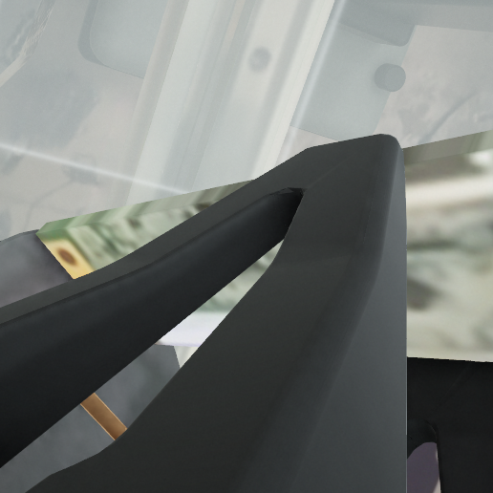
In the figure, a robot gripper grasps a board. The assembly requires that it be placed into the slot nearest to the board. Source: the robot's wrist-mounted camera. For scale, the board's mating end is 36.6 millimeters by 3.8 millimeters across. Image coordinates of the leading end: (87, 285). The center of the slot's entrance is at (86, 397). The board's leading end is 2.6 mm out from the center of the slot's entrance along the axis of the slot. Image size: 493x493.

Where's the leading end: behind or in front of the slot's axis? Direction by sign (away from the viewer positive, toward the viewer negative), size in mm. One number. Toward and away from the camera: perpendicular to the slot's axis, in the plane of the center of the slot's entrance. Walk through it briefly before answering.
Leading end at (87, 285), slot at (86, 397)
Gap along the axis ≈ 2.6 mm
Pushed straight in, it lands at (79, 288)
Its miss has a component of 20.8 px away from the viewer
Scale that way ≈ 2.98 px/mm
Offset = 20.8 / 2.98 = 7.0 mm
Answer: 7.0
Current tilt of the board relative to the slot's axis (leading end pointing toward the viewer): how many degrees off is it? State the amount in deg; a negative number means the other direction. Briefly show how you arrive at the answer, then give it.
If it were straight, the board would be seen about 50° from end-on
It's seen about 34° from end-on
Its back end leans 50 - 34 = 16° toward the viewer, so its leading end points away from the viewer
Answer: -16
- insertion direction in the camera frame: [-0.84, 0.32, 0.44]
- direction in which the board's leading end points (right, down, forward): [-0.71, 0.12, 0.69]
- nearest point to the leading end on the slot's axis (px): (95, 395)
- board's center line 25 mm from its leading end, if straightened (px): (172, 255)
